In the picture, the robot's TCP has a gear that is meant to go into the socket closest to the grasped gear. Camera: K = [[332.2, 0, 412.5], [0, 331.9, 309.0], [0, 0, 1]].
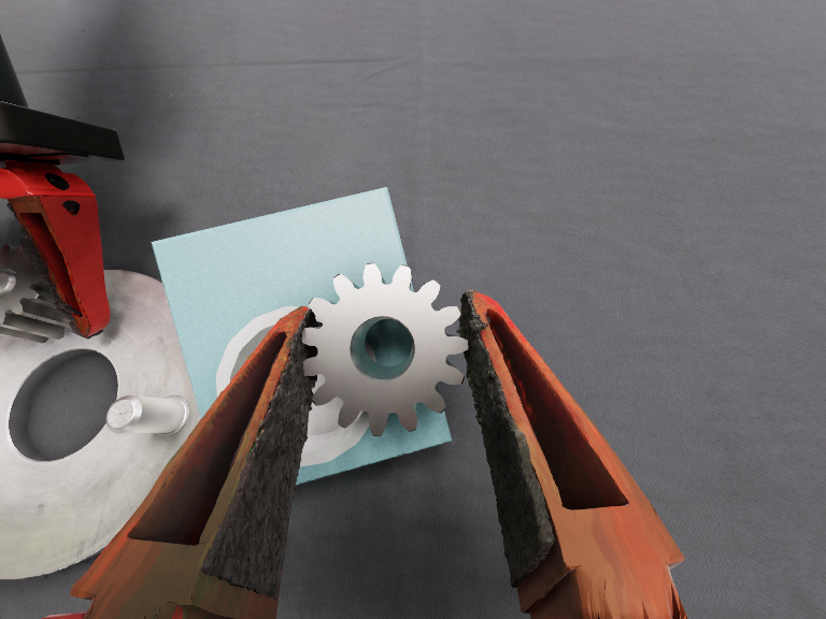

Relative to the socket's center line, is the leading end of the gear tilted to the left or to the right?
right

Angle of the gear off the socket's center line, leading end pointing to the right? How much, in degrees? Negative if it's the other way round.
3

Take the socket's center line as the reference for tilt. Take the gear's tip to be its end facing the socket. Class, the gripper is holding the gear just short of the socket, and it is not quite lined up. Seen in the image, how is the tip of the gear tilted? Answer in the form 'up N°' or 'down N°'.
down 3°

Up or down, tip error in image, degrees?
Down 3°

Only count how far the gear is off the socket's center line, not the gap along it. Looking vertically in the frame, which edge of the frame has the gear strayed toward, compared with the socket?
The top edge

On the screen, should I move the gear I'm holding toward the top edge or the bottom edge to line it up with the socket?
bottom

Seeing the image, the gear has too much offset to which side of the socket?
The right

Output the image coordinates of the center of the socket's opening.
(299, 386)

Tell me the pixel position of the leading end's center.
(388, 342)

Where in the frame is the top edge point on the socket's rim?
(299, 318)

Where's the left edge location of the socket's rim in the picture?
(229, 387)

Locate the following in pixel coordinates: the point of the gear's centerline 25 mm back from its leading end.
(382, 348)

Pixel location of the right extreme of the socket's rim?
(368, 385)

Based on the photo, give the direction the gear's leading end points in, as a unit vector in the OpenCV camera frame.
[-0.01, 0.04, 1.00]

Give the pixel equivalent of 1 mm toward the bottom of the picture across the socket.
3.0

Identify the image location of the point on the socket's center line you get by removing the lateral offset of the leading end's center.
(293, 392)

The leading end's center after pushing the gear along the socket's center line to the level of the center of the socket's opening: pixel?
(388, 340)

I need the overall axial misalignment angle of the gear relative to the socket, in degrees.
5°
